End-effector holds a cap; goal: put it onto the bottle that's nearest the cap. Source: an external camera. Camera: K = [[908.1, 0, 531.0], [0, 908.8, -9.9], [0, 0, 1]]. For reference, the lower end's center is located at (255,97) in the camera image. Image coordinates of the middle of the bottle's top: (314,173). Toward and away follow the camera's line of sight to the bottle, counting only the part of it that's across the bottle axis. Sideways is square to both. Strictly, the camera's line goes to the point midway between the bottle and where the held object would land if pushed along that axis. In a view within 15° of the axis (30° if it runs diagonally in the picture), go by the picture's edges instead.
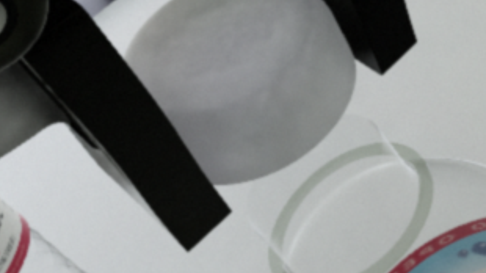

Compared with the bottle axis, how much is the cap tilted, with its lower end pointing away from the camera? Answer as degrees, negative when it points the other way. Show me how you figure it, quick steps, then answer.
If it were straight, the cap would be seen about 58° from end-on
It's seen about 46° from end-on
Its top leans 58 - 46 = 12° towards the camera, so its lower end points away from the camera
Answer: 12
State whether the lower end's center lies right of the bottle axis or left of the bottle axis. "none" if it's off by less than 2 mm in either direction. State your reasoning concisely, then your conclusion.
Lower end at (255,97), bottle at (314,173)
Gap along the axis ≈ 16.6 mm
Pushed straight on, it lands at (317,171)
Its miss has a component of 4.1 px right
Scale that way ≈ 7.18 px/mm
Offset = 4.1 / 7.18 = 0.6 mm
Answer: none
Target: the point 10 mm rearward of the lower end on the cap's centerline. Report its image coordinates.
(225,48)
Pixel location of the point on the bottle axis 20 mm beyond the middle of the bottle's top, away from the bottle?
(237,82)
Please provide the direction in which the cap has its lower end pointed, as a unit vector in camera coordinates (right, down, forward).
[0.16, 0.70, 0.70]
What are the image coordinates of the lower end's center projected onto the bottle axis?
(251,99)
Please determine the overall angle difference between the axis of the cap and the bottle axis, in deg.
14°
